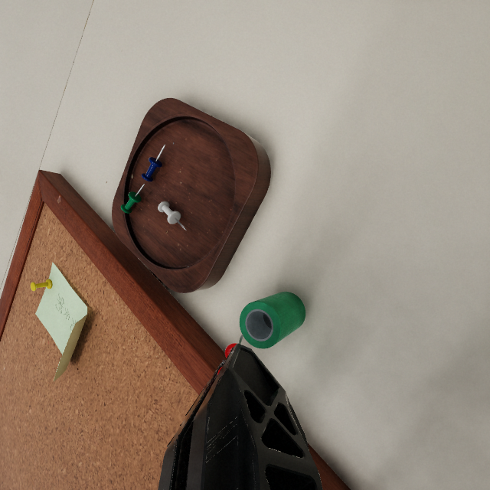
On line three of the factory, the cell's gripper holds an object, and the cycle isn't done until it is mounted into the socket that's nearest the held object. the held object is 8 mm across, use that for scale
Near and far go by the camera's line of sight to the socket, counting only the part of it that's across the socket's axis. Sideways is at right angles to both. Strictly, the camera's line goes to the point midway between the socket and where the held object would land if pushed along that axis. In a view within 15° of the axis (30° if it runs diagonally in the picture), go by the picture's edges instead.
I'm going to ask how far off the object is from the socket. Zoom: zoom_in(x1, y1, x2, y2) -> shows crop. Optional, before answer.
zoom_in(190, 290, 290, 390)
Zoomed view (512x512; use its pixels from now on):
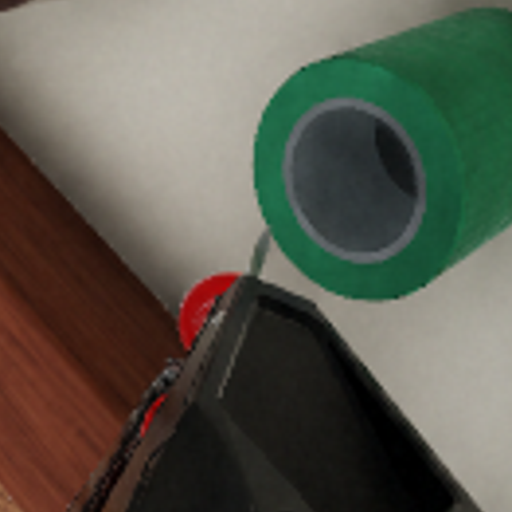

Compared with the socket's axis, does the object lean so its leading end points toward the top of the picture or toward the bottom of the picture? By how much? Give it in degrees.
Up, 24 degrees

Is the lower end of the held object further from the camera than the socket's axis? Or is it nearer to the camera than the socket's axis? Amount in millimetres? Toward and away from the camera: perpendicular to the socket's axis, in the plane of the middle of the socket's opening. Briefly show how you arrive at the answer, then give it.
Leading end at [269, 224], socket at [352, 179]
Gap along the axis ≈ 4.0 mm
Pushed straight in, it lands at [296, 210]
Its miss has a component of 63.7 px further from the camera
Scale that way ≈ 10.76 px/mm
Offset = 63.7 / 10.76 = 5.9 mm
So: Further, 5.9 mm

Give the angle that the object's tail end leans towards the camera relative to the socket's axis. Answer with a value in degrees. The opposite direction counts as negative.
+8

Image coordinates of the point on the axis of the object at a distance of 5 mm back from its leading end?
[256, 263]

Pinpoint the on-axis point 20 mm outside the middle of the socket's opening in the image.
[207, 253]

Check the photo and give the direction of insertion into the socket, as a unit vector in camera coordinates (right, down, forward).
[0.52, 0.00, 0.86]

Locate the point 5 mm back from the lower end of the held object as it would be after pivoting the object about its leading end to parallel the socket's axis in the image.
[234, 242]

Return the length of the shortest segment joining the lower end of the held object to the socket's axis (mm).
5.9 mm
